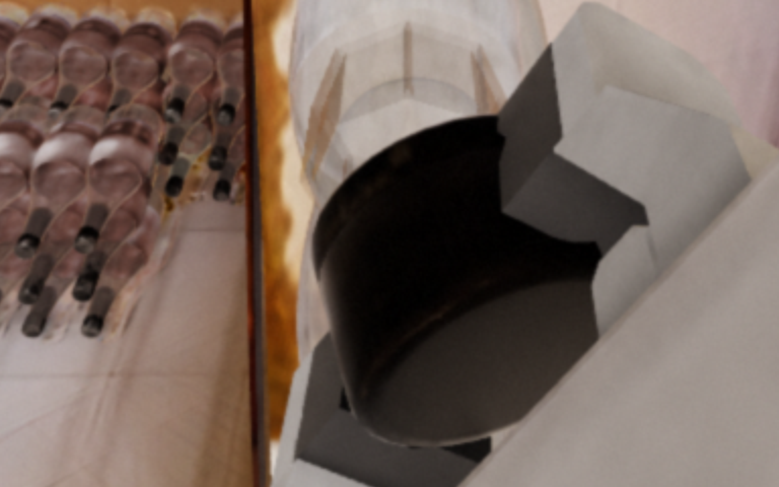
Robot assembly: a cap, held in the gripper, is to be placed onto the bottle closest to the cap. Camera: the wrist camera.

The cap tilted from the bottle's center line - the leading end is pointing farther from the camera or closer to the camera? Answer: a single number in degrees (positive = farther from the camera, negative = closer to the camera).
-12
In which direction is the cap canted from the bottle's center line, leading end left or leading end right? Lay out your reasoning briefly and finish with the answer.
Leading end at (449, 212)
10 mm back along its center line: (482, 293)
If it were straight, that would be at (454, 285)
The difference has a component of 28.2 px right
At about 10.21 px/mm, that's 28.2 / 10.21 = 2.8 mm
Its rear end leans asin(2.8 / 10) = 16° that way, so its leading end points left
Answer: Left
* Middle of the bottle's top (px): (411, 177)
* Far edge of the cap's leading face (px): (443, 292)
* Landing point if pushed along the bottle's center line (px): (447, 172)
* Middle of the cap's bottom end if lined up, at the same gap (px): (411, 218)
